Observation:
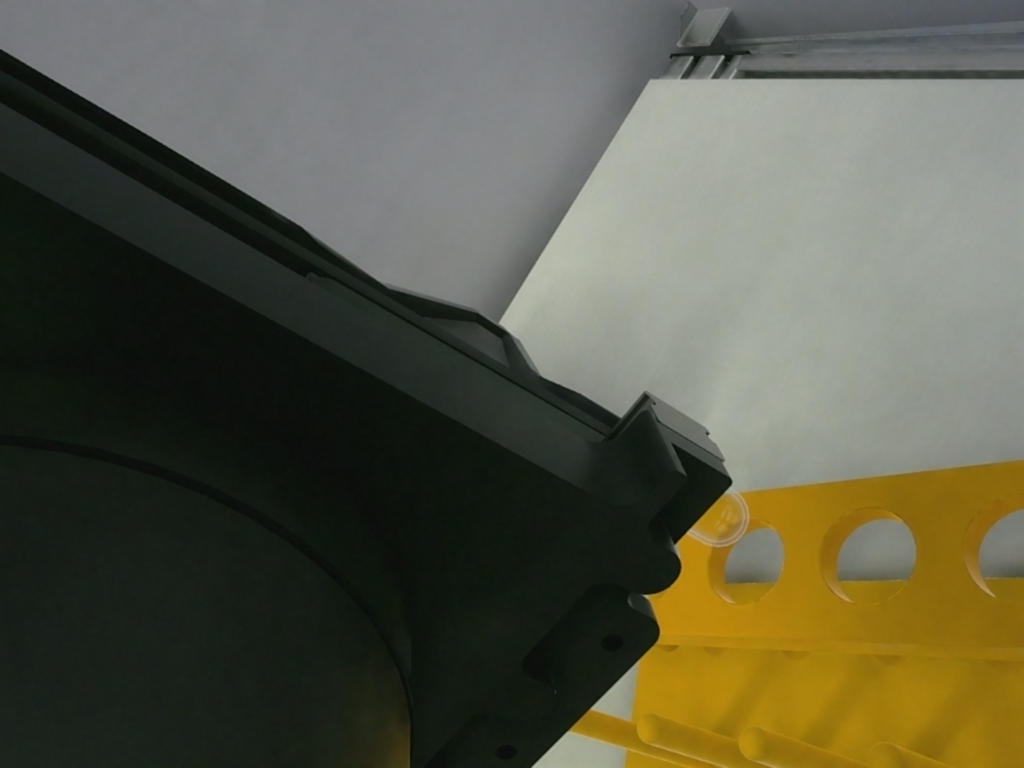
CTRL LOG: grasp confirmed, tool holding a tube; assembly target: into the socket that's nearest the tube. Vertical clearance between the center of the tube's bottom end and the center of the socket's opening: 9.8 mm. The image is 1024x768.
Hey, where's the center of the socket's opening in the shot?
(744, 560)
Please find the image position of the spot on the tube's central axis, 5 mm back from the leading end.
(724, 519)
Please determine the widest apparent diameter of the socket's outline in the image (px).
88
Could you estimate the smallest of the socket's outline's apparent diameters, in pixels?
72
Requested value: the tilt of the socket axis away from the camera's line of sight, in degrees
39
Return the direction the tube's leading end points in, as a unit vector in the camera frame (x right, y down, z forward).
[0.81, 0.47, 0.34]
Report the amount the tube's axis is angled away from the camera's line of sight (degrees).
52
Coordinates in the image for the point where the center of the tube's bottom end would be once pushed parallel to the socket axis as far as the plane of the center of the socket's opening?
(761, 540)
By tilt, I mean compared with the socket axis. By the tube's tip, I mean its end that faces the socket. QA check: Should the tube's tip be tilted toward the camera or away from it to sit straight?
The tip should be tilted 12° away from the camera.
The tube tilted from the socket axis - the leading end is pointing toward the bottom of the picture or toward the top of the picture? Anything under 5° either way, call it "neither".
neither
